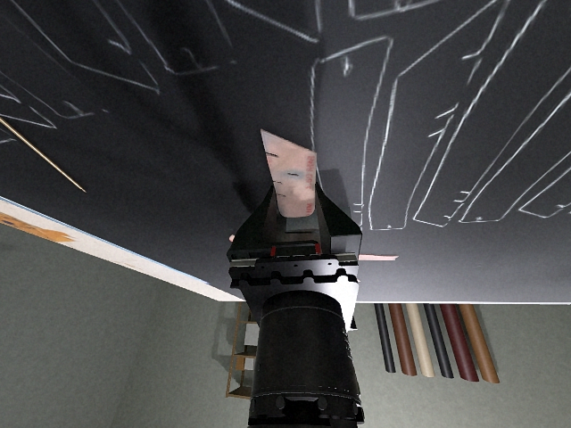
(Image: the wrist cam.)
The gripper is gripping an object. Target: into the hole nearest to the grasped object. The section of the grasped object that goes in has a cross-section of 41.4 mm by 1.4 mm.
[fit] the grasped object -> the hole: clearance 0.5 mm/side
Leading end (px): [298, 216]
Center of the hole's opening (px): [301, 232]
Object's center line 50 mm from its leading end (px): [292, 185]
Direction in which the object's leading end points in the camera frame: [0.18, 0.63, 0.76]
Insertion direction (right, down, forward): [0.18, 0.57, 0.81]
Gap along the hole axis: 12.8 mm
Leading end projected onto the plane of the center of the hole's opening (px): [299, 222]
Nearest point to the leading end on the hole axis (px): [300, 226]
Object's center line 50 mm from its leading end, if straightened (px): [292, 188]
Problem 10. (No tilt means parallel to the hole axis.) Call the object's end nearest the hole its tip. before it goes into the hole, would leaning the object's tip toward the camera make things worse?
yes
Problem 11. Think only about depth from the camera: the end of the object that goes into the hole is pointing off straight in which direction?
Toward the camera
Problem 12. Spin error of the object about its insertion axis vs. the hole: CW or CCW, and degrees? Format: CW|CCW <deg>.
CCW 4
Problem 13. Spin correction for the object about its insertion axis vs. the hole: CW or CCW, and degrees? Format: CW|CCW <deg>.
CW 4
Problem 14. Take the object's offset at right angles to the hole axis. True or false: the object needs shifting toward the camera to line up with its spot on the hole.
True
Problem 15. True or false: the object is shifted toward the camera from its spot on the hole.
False
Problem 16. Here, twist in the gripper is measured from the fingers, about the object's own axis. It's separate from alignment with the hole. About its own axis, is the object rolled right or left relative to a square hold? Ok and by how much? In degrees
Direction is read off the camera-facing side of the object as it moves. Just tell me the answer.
Left, 2°
